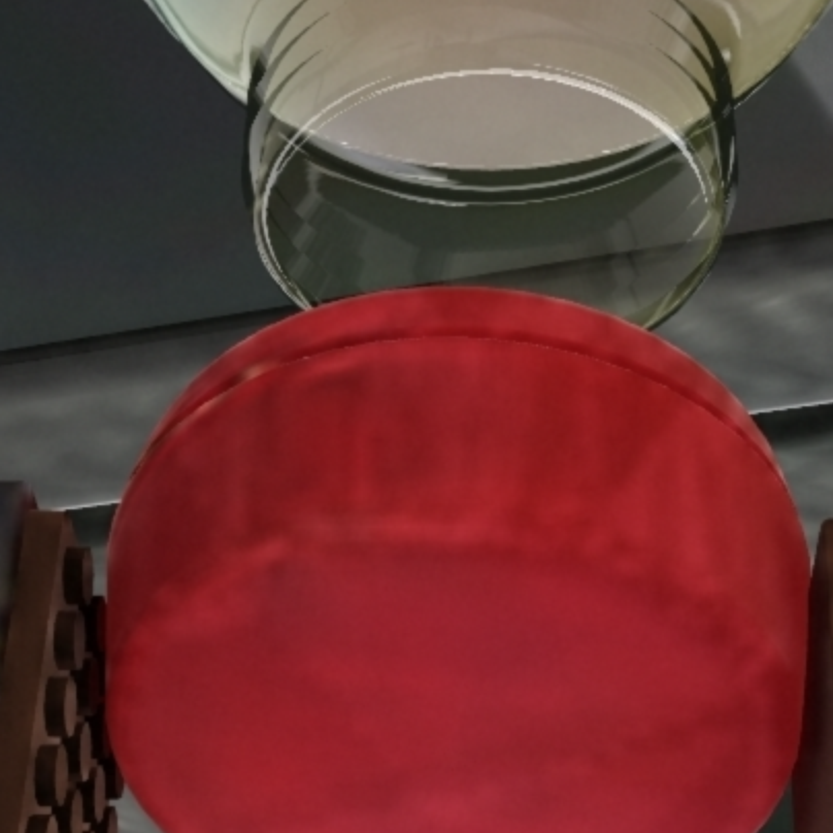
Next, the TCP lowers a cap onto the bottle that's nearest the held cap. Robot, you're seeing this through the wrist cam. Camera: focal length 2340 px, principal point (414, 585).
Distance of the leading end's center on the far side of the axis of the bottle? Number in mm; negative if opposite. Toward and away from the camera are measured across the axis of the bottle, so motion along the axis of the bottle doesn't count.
0
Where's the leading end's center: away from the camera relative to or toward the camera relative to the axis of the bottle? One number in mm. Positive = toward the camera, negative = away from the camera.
0
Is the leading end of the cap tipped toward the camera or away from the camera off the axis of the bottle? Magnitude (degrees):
away, 9.1°
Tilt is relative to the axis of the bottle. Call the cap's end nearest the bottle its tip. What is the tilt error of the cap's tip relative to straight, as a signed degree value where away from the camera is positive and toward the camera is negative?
+9.1°
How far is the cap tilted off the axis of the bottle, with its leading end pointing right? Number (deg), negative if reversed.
1.2
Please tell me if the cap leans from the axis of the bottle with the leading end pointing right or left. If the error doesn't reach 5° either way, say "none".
none
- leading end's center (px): (460, 515)
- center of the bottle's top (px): (489, 230)
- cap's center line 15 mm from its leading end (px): (452, 718)
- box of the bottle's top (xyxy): [253, 63, 722, 372]
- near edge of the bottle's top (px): (491, 58)
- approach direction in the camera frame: [0.02, -0.84, 0.53]
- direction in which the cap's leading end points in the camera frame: [0.04, -0.75, 0.66]
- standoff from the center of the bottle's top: 22 mm
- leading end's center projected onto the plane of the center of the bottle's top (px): (463, 232)
